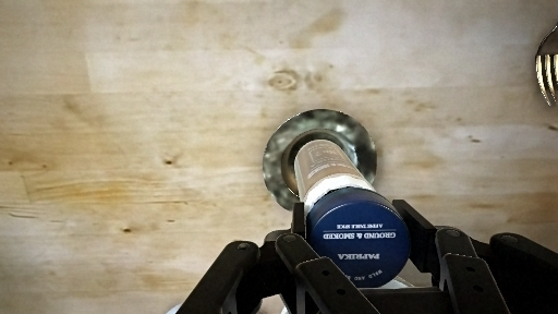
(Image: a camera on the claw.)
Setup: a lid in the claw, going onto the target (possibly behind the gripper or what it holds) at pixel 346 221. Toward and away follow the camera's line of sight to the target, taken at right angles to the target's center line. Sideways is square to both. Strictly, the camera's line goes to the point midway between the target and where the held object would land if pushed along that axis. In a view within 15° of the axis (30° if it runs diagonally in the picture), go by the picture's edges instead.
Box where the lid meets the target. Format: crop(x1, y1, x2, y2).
crop(260, 130, 430, 300)
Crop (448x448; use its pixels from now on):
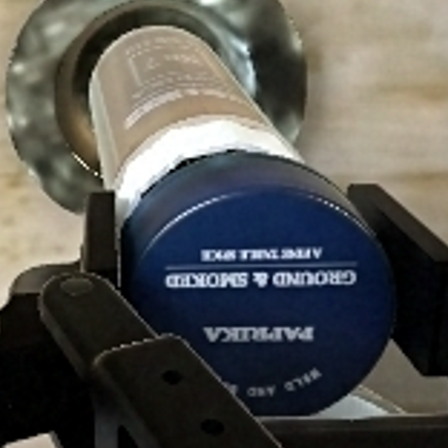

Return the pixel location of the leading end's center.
(240, 270)

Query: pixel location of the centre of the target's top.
(226, 242)

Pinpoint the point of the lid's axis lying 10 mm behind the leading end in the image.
(251, 296)

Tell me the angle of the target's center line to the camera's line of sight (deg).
32.3

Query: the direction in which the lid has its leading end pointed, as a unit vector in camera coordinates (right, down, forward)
[0.04, -0.26, 0.97]

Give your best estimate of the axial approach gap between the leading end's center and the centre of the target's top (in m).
0.006

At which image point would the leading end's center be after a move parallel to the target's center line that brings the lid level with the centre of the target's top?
(233, 255)

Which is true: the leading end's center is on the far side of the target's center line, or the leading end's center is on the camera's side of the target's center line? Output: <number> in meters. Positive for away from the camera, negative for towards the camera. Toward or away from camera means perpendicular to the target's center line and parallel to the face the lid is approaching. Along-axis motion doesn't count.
+0.004

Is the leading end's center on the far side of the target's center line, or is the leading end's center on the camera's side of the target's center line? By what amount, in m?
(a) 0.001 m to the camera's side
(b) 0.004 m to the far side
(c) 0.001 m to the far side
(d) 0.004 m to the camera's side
b

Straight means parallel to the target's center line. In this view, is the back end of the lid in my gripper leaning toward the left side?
Yes

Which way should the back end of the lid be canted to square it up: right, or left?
It should be canted right.

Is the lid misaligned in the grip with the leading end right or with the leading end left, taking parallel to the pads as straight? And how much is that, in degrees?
0.9° right
